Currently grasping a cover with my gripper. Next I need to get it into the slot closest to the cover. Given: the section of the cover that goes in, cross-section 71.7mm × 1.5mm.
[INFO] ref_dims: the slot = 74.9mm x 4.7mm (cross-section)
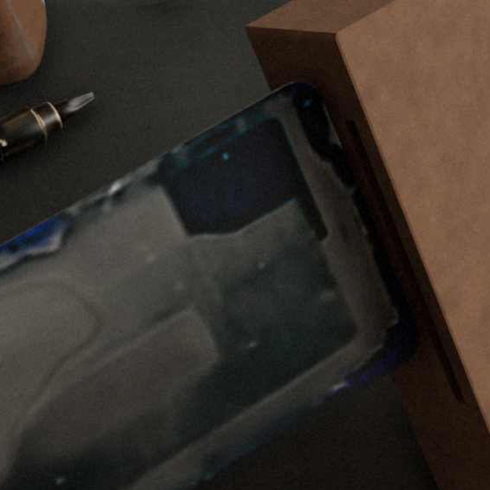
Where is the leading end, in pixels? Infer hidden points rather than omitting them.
[370, 213]
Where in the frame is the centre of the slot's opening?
[407, 268]
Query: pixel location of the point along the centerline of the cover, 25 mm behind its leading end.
[281, 269]
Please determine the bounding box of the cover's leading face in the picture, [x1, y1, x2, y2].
[315, 82, 421, 333]
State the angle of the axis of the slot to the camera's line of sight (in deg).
67
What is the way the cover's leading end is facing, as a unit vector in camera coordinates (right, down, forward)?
[0.80, -0.52, 0.31]
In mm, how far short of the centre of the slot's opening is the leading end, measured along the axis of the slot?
1 mm
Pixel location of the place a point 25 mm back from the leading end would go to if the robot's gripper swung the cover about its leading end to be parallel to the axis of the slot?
[280, 268]
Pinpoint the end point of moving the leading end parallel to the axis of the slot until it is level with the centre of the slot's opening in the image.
[374, 211]
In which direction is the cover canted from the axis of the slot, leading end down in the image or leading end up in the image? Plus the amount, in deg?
1° up
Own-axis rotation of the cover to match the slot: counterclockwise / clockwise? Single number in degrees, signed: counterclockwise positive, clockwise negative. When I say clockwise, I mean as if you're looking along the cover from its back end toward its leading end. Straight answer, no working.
-1
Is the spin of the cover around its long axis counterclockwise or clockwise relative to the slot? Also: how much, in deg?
1° counterclockwise
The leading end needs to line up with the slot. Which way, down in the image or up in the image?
down
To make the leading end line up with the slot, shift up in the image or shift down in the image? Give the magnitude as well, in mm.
15 mm down
